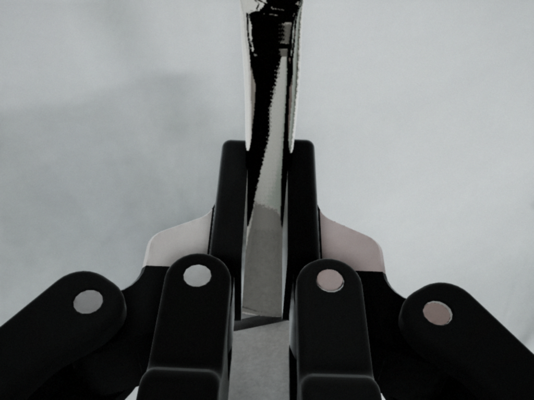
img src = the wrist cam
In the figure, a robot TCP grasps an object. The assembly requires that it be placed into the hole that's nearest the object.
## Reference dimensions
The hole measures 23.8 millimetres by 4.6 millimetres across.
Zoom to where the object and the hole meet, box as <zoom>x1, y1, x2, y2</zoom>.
<zoom>120, 80, 420, 380</zoom>
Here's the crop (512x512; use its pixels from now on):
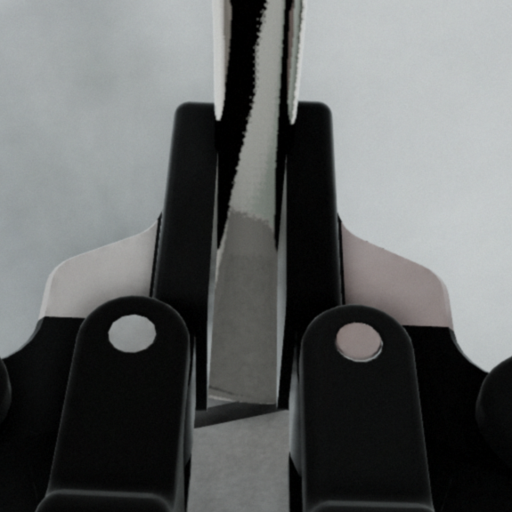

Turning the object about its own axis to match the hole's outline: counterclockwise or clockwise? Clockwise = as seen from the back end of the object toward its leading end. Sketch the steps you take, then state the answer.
Across its leading end, its midline runs from (185, 392) to (278, 402)
Matched to the hole, that would run from (185, 404) to (277, 390)
So it's rolled about 17° clockwise
Final answer: Counterclockwise

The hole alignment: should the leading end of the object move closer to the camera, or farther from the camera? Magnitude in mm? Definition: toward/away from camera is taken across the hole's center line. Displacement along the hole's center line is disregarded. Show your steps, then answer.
Leading end at (231, 397), hole at (245, 409)
Gap along the axis ≈ 2.7 mm
Pushed straight in, it lands at (233, 407)
Its miss has a component of 3.3 px farther from the camera
Scale that way ≈ 3.92 px/mm
Offset = 3.3 / 3.92 = 0.8 mm
Final answer: Closer, 0.8 mm

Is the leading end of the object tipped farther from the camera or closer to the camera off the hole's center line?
Farther

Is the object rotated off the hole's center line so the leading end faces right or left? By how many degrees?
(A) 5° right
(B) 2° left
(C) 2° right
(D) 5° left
D

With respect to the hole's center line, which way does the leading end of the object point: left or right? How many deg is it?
Left, 5°

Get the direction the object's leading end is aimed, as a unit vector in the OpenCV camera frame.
[-0.03, 0.60, 0.80]

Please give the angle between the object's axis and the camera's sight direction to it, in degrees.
27°

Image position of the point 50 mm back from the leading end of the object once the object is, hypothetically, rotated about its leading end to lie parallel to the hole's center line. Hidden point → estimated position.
(192, 170)
